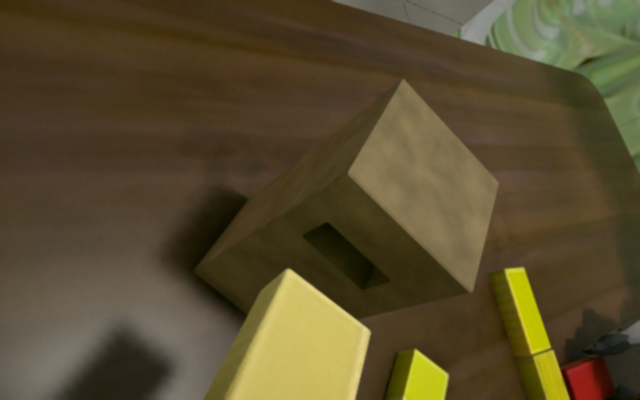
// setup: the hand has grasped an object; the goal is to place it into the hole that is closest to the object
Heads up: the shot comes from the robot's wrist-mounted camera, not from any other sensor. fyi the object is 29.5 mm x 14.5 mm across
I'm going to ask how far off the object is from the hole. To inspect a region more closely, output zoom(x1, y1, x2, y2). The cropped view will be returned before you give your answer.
zoom(200, 60, 540, 400)
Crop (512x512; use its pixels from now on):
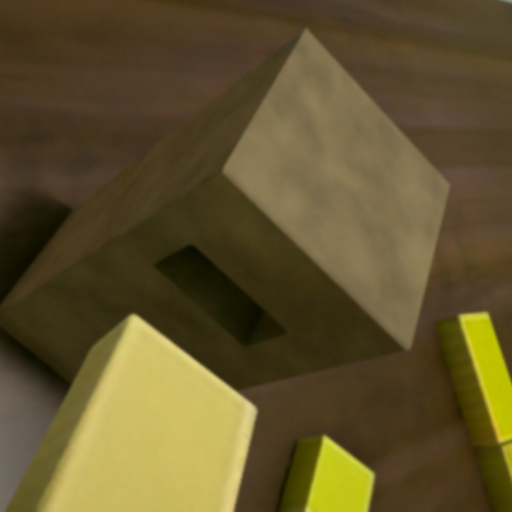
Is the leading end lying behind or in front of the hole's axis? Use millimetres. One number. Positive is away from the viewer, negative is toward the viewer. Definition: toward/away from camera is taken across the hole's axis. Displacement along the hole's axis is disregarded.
-12.0
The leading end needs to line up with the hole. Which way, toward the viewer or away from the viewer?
away
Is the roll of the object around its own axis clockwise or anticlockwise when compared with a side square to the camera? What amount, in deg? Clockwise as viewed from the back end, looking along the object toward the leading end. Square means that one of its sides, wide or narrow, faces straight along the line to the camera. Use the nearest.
clockwise, 24°
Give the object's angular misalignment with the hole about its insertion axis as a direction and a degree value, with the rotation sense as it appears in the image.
anticlockwise 5 deg
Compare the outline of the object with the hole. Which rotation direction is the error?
Counterclockwise
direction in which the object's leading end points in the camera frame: [0.28, -0.56, 0.78]
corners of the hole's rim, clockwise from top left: (152, 264), (191, 243), (289, 333), (244, 347)
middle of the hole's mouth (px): (219, 298)
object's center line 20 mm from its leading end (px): (139, 469)
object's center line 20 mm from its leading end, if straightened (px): (124, 475)
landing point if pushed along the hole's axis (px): (229, 267)
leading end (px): (174, 375)
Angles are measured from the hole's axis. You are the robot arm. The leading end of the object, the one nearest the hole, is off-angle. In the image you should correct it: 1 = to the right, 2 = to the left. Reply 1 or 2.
1
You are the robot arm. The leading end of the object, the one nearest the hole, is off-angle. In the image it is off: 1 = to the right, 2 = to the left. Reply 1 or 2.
2
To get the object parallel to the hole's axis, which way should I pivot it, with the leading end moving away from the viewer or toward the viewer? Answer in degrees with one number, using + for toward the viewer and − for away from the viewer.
12
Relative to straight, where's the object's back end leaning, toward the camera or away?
It's leaning toward the camera.
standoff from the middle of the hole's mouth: 27.8 mm
